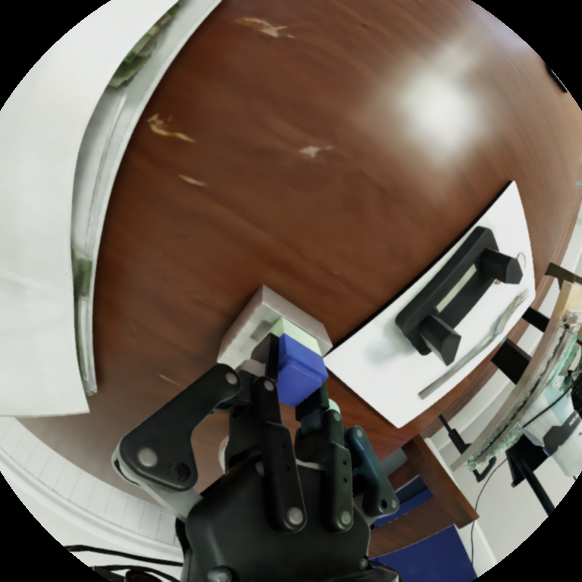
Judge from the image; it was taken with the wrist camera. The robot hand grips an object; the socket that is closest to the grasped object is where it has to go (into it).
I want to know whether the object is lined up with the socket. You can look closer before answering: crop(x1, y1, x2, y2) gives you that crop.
crop(190, 290, 350, 450)
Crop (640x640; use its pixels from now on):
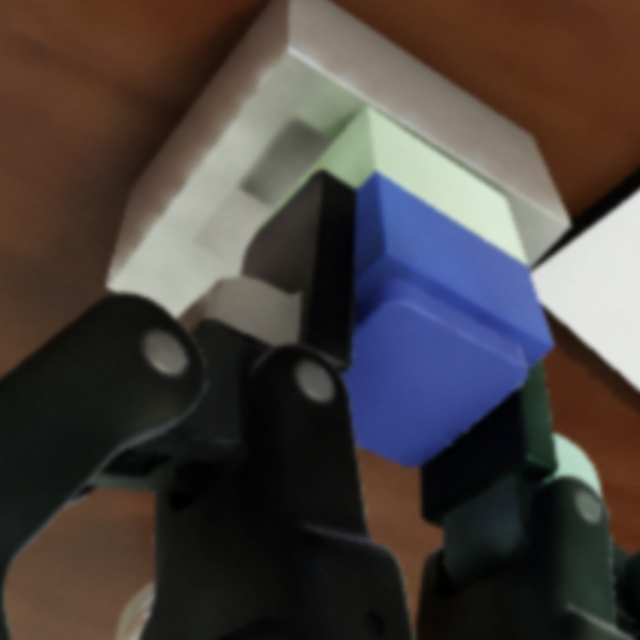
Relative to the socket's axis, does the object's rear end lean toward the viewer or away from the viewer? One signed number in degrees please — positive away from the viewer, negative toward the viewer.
1.3
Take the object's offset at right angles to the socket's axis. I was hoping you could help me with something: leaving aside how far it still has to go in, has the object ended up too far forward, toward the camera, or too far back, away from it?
forward
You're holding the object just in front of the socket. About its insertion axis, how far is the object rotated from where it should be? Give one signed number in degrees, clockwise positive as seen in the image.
+2.0°
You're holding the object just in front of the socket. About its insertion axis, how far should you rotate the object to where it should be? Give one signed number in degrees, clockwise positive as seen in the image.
-2.0°
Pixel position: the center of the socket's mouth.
[315, 225]
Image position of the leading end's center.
[380, 213]
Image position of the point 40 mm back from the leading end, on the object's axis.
[402, 373]
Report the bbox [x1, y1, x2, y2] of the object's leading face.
[255, 104, 505, 307]
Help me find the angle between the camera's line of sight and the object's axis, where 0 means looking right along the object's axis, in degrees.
35.9 degrees
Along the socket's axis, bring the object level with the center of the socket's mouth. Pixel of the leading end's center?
[379, 208]
